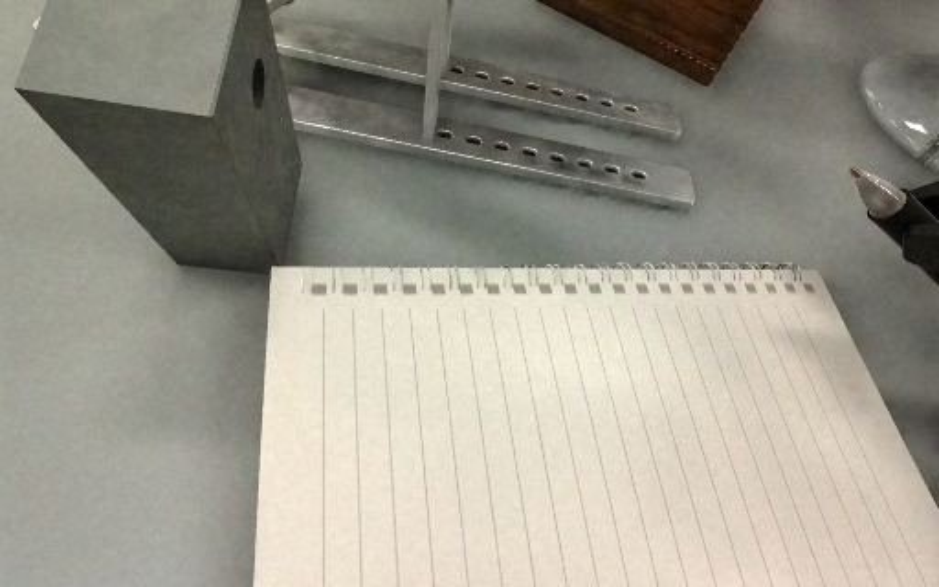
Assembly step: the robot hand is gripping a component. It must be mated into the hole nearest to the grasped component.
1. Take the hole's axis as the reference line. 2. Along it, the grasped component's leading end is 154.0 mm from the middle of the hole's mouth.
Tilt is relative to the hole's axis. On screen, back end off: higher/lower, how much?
Lower, 28°
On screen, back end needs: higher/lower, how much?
Higher, 28°
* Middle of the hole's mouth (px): (258, 84)
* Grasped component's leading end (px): (850, 168)
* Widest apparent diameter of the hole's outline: 52 px
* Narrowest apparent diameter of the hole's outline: 13 px
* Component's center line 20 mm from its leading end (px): (895, 211)
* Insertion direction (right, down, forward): [-0.98, -0.11, -0.14]
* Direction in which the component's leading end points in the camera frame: [-0.80, -0.55, -0.26]
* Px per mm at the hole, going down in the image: 4.6
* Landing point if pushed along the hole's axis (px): (260, 73)
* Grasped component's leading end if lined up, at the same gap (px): (850, 177)
